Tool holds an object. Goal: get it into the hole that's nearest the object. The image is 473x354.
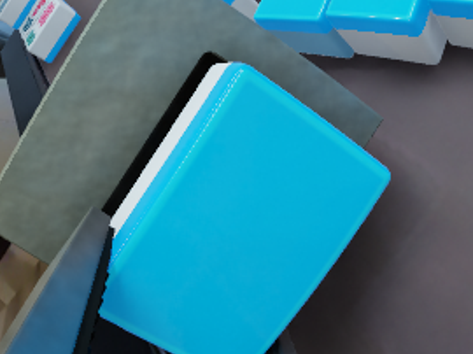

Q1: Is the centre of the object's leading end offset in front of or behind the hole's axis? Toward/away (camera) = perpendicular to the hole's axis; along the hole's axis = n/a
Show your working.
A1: Leading end at [218, 204], hole at [211, 187]
Gap along the axis ≈ 7.4 mm
Pushed straight in, it lands at [215, 193]
Its miss has a component of 7.0 px away from the viewer
Scale that way ≈ 4.02 px/mm
Offset = 7.0 / 4.02 = 1.7 mm
Answer: Behind
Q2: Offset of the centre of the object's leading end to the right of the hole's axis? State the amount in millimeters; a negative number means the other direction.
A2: +0.3
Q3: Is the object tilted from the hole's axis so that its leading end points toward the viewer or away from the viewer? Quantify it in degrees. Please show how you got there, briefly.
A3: If it were straight, the object would be seen about 21° from end-on
It's seen about 19° from end-on
Its tail end leans 21 - 19 = 2° toward the viewer, so its leading end points away from the viewer
Answer: Away, 2 deg
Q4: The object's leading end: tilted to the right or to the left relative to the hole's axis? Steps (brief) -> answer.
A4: Leading end at [218, 204]
20 mm back along its center line: [238, 235]
If it were straight, that would be at [231, 241]
The difference has a component of 9.0 px to the right
At about 5.53 px/mm, that's 9.0 / 5.53 = 1.6 mm
Its tail end leans asin(1.6 / 20) = 5° that way, so its leading end points to the left
Answer: Left
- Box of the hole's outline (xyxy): [85, 47, 338, 306]
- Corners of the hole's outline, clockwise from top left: [207, 47], [338, 138], [213, 306], [85, 233]
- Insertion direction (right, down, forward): [0.03, -0.22, 0.97]
